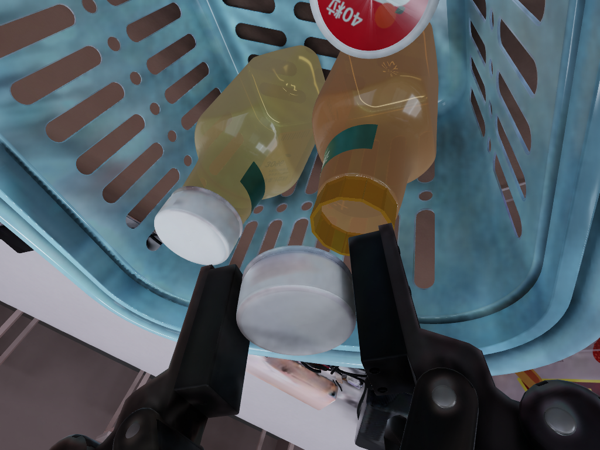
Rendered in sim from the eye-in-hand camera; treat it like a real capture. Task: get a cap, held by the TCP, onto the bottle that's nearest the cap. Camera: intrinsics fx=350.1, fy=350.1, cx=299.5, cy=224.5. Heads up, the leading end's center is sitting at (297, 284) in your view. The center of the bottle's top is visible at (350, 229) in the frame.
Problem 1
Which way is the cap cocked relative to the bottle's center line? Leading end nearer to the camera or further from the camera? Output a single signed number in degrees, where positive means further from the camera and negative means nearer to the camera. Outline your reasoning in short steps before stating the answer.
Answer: If it were straight, the cap would be seen about 57° from end-on
It's seen about 50° from end-on
Its tail end leans 57 - 50 = 7° nearer to the camera, so its leading end points further from the camera
Answer: 7

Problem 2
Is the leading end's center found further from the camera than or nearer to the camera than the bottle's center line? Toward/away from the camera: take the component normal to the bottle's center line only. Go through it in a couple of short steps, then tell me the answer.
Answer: Leading end at (297, 284), bottle at (350, 229)
Gap along the axis ≈ 27.0 mm
Pushed straight on, it lands at (315, 230)
Its miss has a component of 10.7 px further from the camera
Scale that way ≈ 1.71 px/mm
Offset = 10.7 / 1.71 = 6.3 mm
Answer: Further
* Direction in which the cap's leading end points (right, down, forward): [0.03, -0.65, 0.76]
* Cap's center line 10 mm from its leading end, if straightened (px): (289, 308)
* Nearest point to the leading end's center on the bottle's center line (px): (337, 286)
